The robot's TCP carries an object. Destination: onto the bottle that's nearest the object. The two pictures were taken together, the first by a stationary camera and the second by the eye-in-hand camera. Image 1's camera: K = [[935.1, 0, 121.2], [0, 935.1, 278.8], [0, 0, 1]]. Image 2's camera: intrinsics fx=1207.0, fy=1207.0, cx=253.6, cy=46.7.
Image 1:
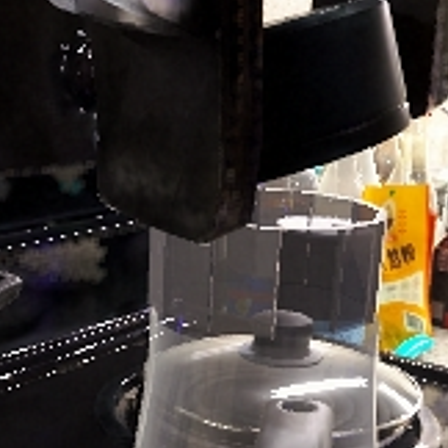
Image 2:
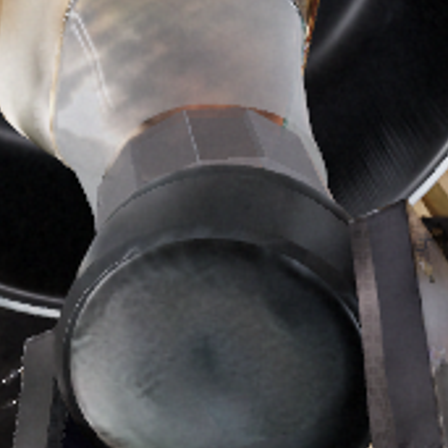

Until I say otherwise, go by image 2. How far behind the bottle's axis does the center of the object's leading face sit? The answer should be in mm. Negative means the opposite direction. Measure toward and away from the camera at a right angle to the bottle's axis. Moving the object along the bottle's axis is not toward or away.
0.1
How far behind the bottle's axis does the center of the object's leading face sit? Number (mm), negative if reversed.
0.1
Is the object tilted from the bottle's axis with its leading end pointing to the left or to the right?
right
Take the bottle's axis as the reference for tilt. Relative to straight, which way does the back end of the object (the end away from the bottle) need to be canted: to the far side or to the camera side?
Far side
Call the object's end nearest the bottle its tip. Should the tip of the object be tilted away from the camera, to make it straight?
No
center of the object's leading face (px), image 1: x=273, y=164
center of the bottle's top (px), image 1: x=269, y=206
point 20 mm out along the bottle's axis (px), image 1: x=278, y=67
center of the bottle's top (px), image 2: x=227, y=270
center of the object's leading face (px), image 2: x=236, y=296
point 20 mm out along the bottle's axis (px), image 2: x=252, y=359
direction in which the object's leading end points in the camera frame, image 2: [0.11, -0.29, 0.95]
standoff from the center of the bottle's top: 6.2 mm
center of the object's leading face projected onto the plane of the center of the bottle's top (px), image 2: x=228, y=270
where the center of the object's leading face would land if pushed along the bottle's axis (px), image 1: x=270, y=206
